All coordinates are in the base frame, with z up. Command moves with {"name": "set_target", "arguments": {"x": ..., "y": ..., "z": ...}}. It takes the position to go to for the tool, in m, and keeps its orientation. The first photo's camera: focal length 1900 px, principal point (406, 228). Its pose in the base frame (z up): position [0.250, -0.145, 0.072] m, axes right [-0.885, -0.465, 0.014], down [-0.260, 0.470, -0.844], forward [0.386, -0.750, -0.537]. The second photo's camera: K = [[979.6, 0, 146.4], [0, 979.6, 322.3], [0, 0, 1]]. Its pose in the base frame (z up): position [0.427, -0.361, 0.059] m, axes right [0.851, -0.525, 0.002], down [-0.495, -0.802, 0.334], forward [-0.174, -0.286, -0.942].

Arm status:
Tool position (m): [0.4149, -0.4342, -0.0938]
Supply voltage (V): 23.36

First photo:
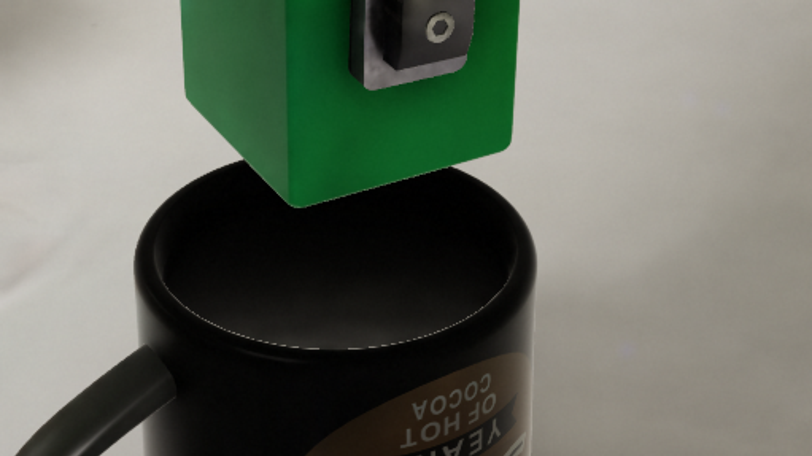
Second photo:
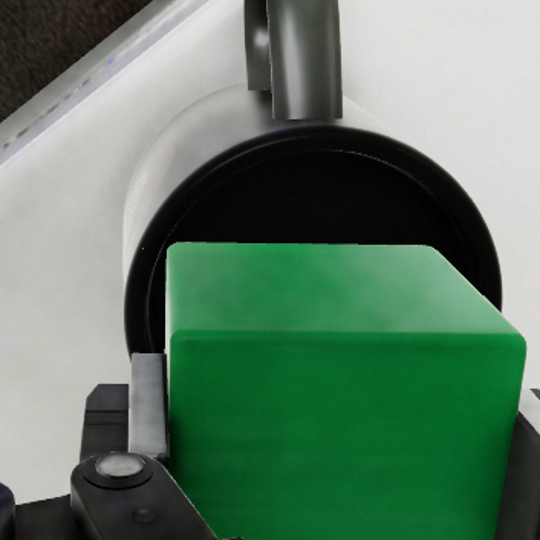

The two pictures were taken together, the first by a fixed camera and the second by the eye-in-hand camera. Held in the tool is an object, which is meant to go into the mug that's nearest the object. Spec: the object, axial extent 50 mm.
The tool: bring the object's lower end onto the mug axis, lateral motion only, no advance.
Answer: {"name": "set_target", "arguments": {"x": 0.4218, "y": -0.4421, "z": -0.0938}}
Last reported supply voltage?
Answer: 23.36 V
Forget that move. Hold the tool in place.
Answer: {"name": "set_target", "arguments": {"x": 0.4149, "y": -0.4342, "z": -0.0938}}
